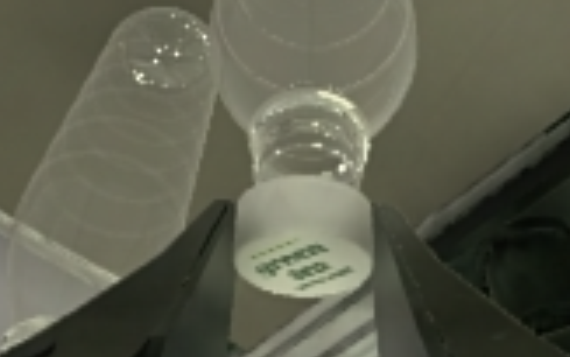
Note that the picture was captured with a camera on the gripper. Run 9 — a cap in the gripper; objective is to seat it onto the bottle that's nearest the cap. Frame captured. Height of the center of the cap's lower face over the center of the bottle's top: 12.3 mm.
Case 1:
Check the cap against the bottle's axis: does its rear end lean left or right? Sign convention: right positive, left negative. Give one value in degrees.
1
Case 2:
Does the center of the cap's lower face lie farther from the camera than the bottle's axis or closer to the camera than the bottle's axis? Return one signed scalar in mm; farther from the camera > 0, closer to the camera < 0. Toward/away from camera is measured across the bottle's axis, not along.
-2
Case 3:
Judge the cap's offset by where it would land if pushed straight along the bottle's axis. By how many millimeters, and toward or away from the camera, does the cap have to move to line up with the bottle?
2 mm away from the camera.
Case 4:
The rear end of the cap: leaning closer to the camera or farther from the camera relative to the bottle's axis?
Farther
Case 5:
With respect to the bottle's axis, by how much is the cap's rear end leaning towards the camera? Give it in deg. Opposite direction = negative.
-15
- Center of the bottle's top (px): (307, 183)
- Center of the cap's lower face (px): (303, 214)
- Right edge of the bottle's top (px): (360, 186)
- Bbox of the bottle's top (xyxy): [257, 143, 359, 221]
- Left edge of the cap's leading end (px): (235, 211)
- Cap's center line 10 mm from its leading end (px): (303, 256)
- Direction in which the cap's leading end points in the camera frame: [0.05, -0.69, 0.72]
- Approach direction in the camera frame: [0.06, -0.49, 0.87]
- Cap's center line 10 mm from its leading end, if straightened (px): (302, 248)
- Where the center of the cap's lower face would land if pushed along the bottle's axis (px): (305, 176)
